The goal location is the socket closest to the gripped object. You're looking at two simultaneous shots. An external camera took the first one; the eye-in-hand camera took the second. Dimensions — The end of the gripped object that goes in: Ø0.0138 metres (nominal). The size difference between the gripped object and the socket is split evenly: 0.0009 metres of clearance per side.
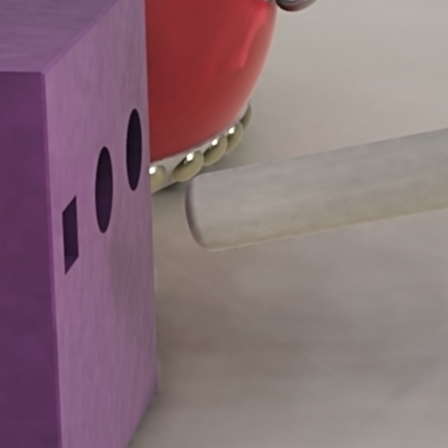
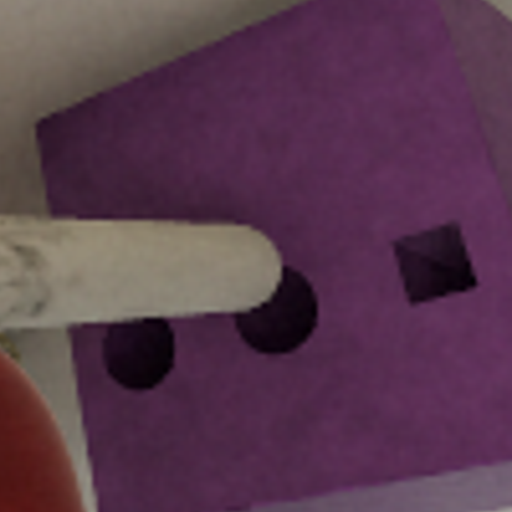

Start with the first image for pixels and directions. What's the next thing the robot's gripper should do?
Tilt the gripped object's rear end 11° down in the image and 6° farther from the camera, pivoting on its leading end. Shift the gripped object 4 mm up in the image and 4 mm farther from the camera. Then push it straight in.
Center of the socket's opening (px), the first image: (104, 189)
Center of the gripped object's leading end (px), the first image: (193, 215)
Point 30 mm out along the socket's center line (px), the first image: (270, 193)
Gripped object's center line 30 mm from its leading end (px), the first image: (356, 185)
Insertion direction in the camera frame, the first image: [-0.99, -0.02, 0.16]
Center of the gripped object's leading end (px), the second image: (245, 266)
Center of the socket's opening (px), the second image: (274, 309)
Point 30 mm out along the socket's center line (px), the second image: (179, 278)
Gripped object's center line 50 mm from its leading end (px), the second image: (92, 270)
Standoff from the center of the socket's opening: 17 mm
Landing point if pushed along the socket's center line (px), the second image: (296, 285)
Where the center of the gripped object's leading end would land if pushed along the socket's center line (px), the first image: (99, 213)
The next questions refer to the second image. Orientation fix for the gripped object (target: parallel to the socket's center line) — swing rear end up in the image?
Yes
